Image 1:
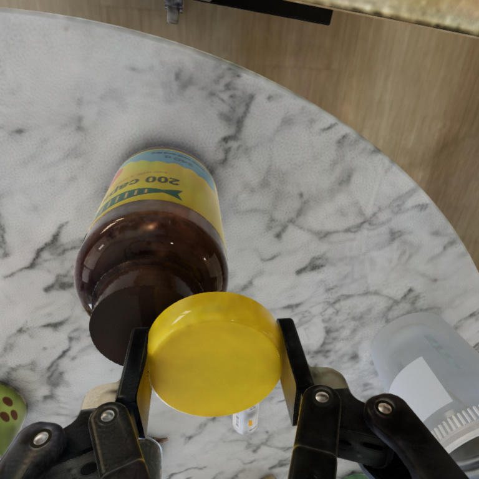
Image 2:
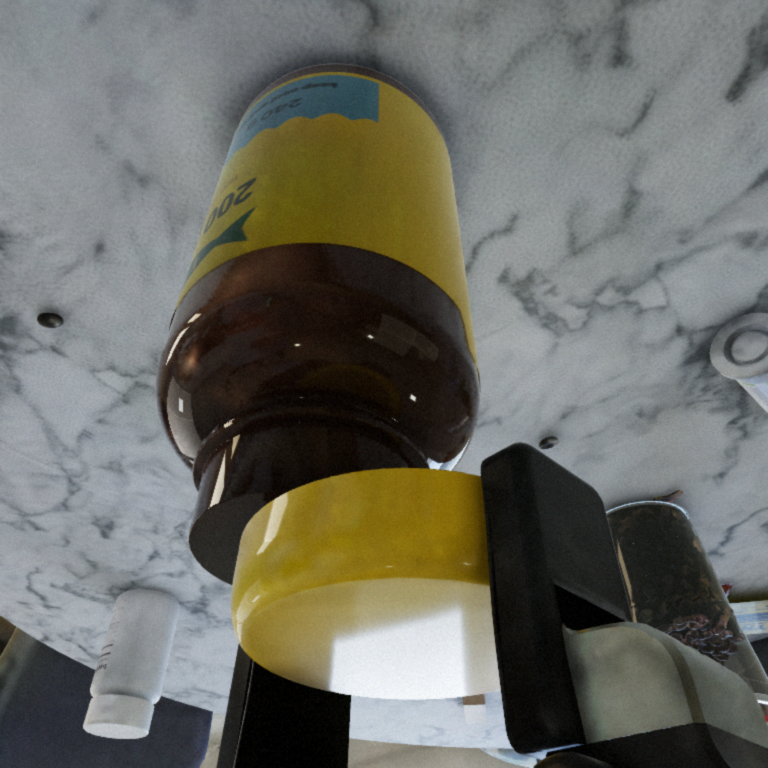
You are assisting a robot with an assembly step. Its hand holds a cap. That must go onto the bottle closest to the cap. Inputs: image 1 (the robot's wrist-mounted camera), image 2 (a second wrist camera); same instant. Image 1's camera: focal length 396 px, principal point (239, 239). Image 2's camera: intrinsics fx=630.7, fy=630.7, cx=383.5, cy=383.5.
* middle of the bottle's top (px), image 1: (146, 330)
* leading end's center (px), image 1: (214, 345)
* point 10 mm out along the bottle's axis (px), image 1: (144, 346)
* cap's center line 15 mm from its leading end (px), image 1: (216, 372)
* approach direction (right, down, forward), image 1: [-0.11, -0.48, 0.87]
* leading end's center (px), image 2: (406, 560)
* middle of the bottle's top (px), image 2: (307, 553)
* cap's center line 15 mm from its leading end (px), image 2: (407, 650)
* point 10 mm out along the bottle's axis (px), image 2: (303, 599)
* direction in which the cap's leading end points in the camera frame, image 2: [0.02, -0.74, 0.67]
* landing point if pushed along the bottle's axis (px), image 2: (405, 498)
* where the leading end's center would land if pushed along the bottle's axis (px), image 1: (213, 325)

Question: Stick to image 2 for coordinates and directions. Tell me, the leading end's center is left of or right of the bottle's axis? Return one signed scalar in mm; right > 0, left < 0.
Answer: 18.7

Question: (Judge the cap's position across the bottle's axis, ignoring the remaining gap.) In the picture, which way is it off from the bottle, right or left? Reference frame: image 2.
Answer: right

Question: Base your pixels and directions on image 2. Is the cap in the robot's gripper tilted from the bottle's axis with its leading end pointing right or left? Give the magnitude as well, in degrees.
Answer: right, 0.9°

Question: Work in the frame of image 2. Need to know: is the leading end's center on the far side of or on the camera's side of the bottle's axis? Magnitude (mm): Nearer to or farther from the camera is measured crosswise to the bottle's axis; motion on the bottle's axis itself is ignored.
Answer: camera's side, 22.7 mm

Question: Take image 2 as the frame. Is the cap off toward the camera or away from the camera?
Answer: toward the camera
